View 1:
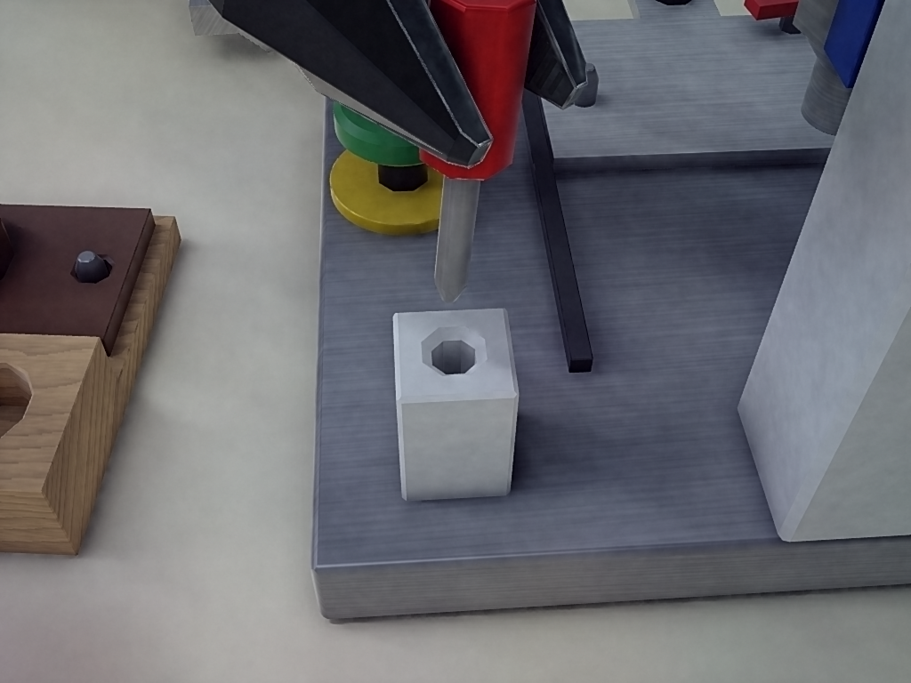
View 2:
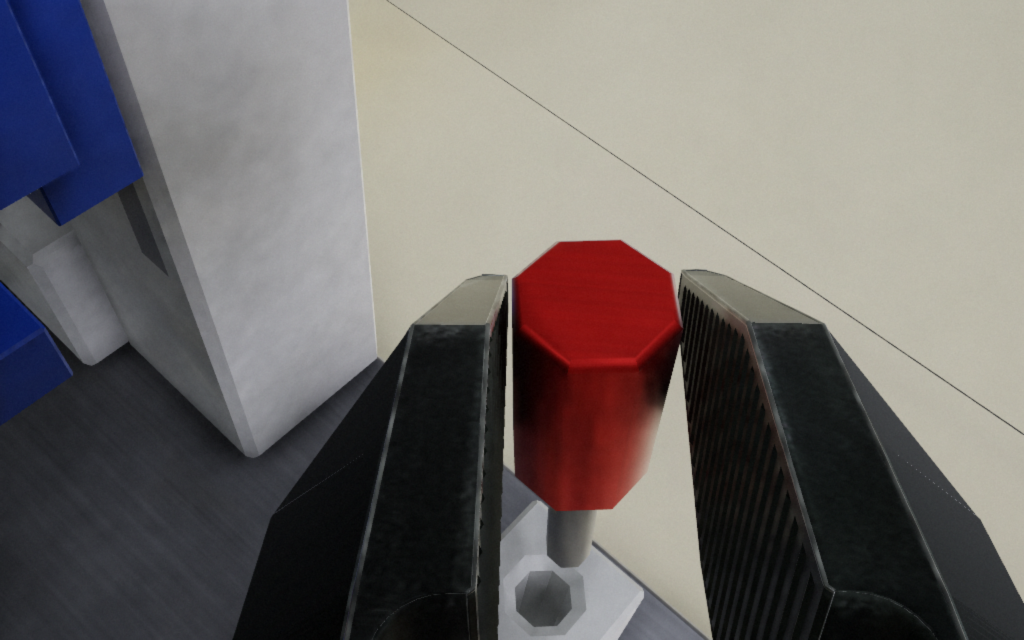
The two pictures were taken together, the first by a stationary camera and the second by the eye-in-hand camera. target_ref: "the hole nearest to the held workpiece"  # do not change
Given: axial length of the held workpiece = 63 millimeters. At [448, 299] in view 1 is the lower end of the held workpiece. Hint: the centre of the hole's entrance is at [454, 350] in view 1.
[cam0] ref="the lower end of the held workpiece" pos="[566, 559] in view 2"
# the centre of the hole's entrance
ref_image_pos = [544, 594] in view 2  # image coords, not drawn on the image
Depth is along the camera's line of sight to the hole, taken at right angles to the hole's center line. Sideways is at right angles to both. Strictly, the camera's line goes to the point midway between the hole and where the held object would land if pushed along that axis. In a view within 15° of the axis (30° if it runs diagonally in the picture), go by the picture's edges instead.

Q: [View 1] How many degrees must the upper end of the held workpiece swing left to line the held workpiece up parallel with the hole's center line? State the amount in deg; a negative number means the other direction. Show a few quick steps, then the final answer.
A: Bottom at [448, 299]
50 mm back along its center line: [474, 63]
If it were straight, that would be at [449, 69]
The difference has a component of 24.9 px right
At about 6.6 px/mm, that's 24.9 / 6.6 = 3.8 mm
Its upper end leans asin(3.8 / 50) = 4° that way, so its bottom points left
Answer: +4

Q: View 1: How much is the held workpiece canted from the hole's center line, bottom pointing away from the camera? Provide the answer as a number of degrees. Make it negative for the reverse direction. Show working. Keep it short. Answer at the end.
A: If it were straight, the held workpiece would be seen about 44° from end-on
It's seen about 46° from end-on
Its upper end leans 46 - 44 = 2° farther from the camera, so its bottom points closer to the camera
Answer: -2

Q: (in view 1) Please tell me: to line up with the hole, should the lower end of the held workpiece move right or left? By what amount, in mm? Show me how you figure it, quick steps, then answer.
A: Bottom at [448, 299], hole at [454, 350]
Gap along the axis ≈ 16.1 mm
Pushed straight in, it lands at [448, 354]
Its miss has a component of 5.5 px left
Scale that way ≈ 4.97 px/mm
Offset = 5.5 / 4.97 = 1.1 mm
Answer: 1.1 mm right

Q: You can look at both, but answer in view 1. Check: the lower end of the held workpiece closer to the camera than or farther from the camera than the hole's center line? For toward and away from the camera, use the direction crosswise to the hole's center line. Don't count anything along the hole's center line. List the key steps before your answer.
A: View 1: bottom at [448, 299], hole at [454, 350]
View 2: bottom at [566, 559], hole at [544, 594]
Let g be the gap along the axis, d the offset away from view 1's camera, and s the offset to the right in view 1
s ≈ -1.1 mm
In view 1 it looks 9.7 mm out along the axis: 0.65 g + 0.76 d = 9.7
In view 2 it looks 5.6 mm out along the axis: 0.32 g - 0.85 d + 0.42 s = 5.6
Solving: g = 16.2 mm, d = -1.1 mm
Answer: Closer
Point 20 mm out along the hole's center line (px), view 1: [454, 280]
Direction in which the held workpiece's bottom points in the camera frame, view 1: [-0.08, 0.69, 0.72]
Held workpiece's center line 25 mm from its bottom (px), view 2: [575, 483]
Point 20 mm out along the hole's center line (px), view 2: [559, 549]
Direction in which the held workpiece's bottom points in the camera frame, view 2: [0.01, 0.59, 0.81]
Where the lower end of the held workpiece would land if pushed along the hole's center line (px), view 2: [553, 594]
